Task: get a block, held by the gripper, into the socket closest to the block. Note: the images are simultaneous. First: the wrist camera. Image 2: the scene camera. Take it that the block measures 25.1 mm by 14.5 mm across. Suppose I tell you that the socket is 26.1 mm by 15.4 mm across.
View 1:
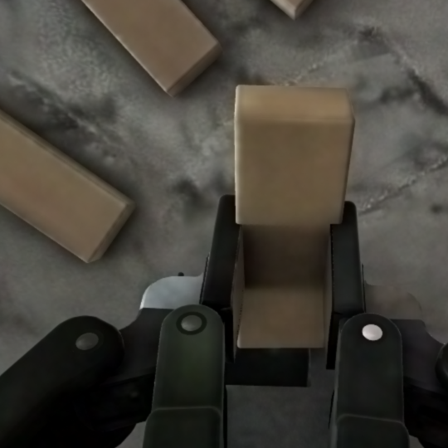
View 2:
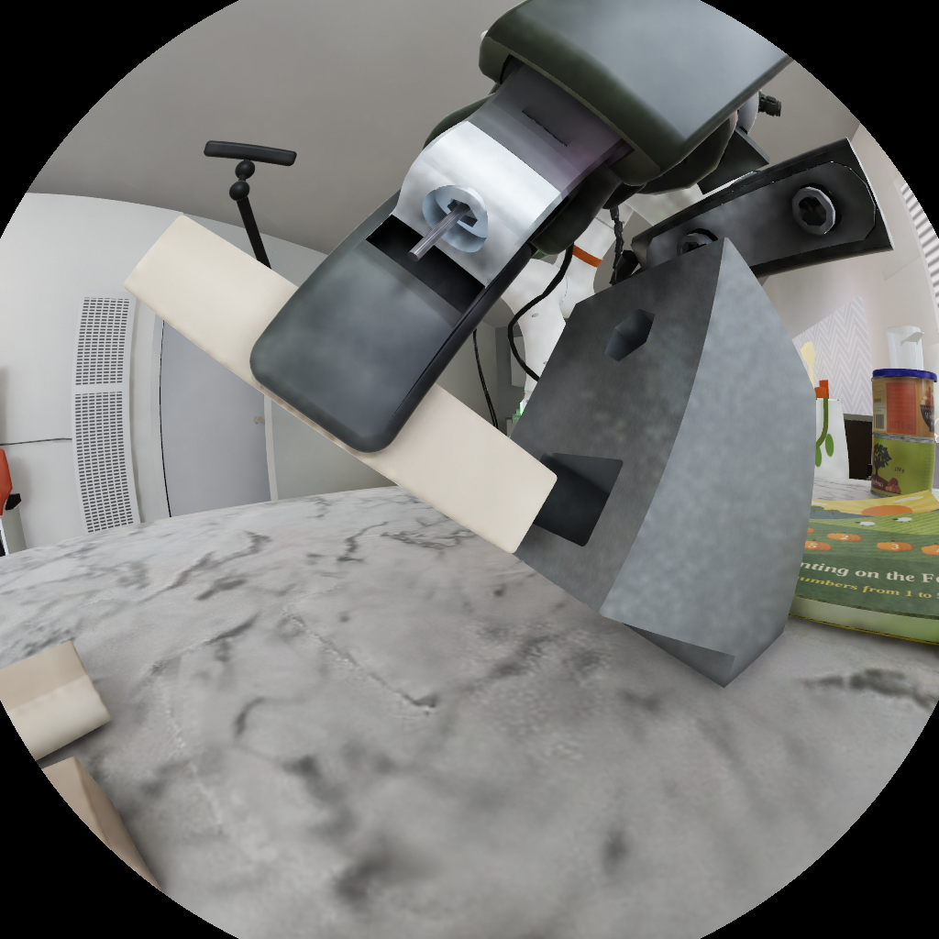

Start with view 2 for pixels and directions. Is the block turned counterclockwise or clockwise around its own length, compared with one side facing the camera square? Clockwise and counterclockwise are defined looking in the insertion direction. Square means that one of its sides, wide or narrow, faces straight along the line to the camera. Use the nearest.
counterclockwise

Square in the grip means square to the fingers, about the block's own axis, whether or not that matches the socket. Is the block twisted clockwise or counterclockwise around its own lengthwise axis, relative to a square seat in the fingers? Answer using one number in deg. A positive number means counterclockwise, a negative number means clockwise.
4

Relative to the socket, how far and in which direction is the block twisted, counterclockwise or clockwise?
It's twisted 3° counterclockwise.

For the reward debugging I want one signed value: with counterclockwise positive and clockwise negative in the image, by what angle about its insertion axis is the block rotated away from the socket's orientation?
3°

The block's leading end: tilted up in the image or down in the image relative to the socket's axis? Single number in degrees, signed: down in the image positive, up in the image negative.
6

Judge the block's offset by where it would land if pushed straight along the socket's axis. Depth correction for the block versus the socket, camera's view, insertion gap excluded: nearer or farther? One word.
nearer
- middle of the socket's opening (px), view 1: x=266, y=365
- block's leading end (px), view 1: x=280, y=329
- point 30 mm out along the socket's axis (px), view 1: x=268, y=286
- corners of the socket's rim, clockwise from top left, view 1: x=223, y=344, x=310, y=347, x=311, y=387, x=218, y=384
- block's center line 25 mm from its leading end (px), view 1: x=284, y=268
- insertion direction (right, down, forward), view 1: [-0.05, 0.82, 0.56]
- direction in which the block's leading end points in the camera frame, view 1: [-0.06, 0.76, 0.65]
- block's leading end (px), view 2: x=503, y=504
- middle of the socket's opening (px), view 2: x=561, y=491
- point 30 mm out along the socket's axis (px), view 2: x=421, y=409
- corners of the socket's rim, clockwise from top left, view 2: x=544, y=451, x=624, y=460, x=584, y=547, x=513, y=514
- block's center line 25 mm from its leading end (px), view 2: x=391, y=428
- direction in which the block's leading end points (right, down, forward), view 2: [0.78, 0.54, 0.32]
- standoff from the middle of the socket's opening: 7.6 mm
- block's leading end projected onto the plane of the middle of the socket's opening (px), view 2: x=534, y=520
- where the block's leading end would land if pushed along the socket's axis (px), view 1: x=280, y=347

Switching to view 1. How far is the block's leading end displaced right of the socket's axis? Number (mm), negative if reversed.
3.9

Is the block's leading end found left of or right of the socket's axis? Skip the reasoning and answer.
right
